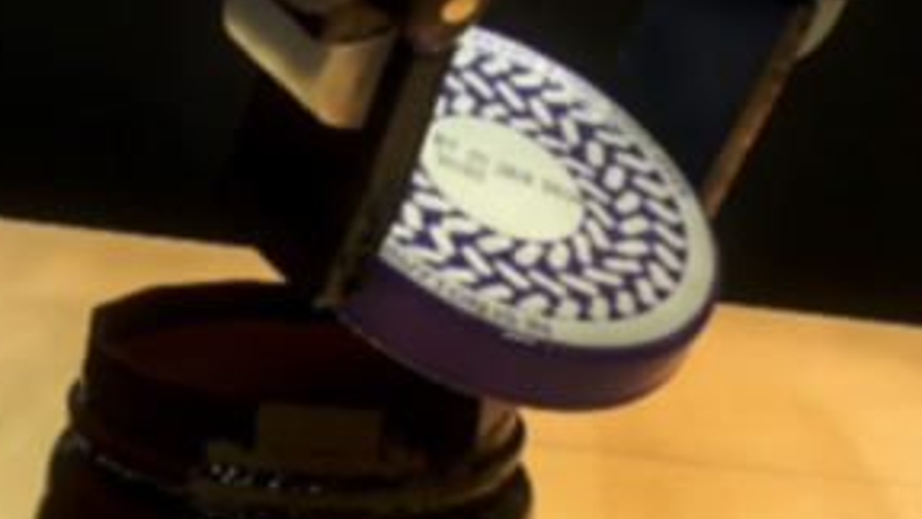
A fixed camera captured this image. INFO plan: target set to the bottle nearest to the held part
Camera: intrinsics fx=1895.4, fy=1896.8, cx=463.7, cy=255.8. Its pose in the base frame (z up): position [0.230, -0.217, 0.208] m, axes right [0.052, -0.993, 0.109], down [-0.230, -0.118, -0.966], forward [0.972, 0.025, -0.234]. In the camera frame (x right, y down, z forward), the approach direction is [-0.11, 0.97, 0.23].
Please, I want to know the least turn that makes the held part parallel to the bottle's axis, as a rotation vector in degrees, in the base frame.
[-22, 23, 0]

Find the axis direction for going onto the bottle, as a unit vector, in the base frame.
[0.00, 0.00, -1.00]

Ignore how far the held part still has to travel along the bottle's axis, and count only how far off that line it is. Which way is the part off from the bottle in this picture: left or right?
right

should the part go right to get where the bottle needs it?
no

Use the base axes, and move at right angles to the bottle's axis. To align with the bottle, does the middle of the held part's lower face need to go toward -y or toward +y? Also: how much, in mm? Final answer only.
+y, 21 mm

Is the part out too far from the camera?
No

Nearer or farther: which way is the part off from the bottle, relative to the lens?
Nearer

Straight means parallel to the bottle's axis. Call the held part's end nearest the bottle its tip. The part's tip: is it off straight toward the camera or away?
Away, by 25.8°.
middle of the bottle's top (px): (305, 337)
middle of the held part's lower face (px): (474, 222)
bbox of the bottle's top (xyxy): [87, 279, 523, 407]
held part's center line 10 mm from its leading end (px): (507, 168)
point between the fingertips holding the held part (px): (467, 249)
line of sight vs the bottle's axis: 73.5°
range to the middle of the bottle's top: 26.3 cm
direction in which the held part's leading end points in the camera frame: [-0.43, 0.69, 0.58]
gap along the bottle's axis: 19 mm
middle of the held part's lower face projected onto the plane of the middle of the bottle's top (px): (458, 361)
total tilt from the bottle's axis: 32.0°
